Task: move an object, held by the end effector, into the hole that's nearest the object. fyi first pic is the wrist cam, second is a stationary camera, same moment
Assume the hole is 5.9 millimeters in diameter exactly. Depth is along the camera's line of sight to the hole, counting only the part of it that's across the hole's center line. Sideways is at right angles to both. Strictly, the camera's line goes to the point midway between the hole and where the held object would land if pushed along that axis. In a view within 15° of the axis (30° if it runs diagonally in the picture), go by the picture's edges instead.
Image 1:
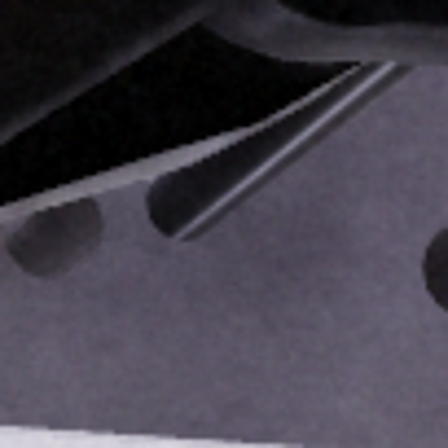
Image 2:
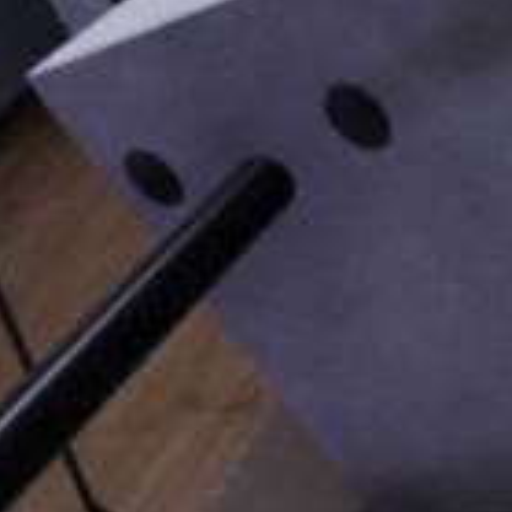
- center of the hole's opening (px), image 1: [54, 229]
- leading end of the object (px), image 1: [177, 208]
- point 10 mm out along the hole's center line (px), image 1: [103, 183]
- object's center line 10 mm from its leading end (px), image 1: [244, 151]
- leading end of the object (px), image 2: [275, 172]
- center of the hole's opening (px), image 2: [357, 117]
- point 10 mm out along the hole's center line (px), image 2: [276, 193]
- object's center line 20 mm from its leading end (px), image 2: [97, 357]
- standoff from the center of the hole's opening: 4.6 mm
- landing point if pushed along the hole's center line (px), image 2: [311, 138]
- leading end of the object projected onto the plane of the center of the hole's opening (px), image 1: [153, 228]

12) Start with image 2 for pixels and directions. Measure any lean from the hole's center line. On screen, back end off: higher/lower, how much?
Lower, 2.4°

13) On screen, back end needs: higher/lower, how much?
Higher, 2.4°

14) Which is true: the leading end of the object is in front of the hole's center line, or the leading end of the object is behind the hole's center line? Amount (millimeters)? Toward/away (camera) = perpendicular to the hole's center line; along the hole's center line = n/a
behind, 5.8 mm

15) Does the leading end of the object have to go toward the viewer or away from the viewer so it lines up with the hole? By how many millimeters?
toward, 5.8 mm

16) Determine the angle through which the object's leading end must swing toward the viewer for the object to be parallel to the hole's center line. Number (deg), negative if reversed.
-4.8

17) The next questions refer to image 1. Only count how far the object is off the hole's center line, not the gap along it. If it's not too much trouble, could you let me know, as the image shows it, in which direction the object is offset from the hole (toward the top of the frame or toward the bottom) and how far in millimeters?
Toward the top of the frame, 0.9 mm
